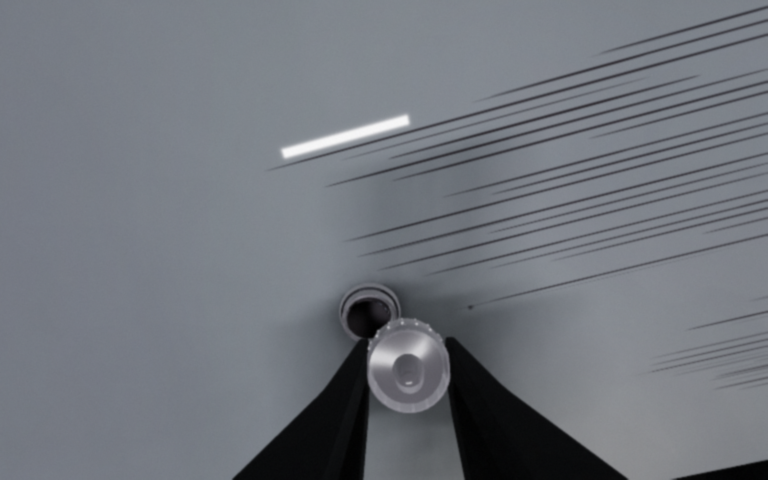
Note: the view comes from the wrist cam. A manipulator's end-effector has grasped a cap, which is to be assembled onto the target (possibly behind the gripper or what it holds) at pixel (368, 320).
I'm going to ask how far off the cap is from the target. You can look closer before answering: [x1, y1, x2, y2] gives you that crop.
[280, 270, 460, 450]
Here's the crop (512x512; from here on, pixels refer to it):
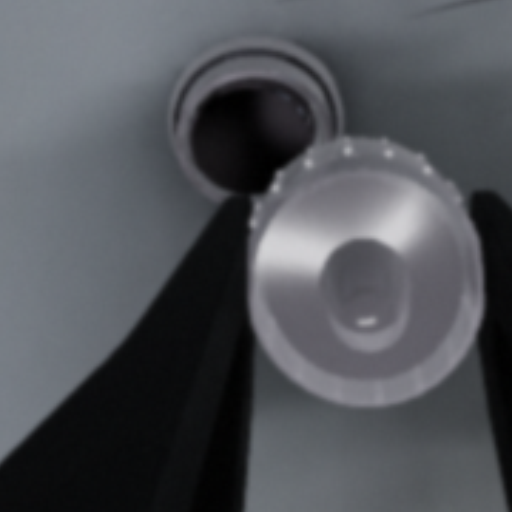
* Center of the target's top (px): (250, 143)
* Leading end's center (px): (360, 249)
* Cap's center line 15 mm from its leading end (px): (365, 291)
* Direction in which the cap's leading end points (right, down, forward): [0.04, 0.10, 0.99]
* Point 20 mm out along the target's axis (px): (245, 223)
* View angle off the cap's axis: 18°

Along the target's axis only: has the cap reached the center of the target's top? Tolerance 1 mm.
No
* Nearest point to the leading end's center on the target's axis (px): (244, 229)
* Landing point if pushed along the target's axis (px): (347, 162)

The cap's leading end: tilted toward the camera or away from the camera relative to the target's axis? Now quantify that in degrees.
21° away

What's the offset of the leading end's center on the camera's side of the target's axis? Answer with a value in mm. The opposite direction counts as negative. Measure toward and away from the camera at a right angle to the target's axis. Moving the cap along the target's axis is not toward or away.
-4.2

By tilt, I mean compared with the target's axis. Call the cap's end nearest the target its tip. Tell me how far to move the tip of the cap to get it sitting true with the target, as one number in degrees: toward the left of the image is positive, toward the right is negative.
3°

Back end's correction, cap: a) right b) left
a
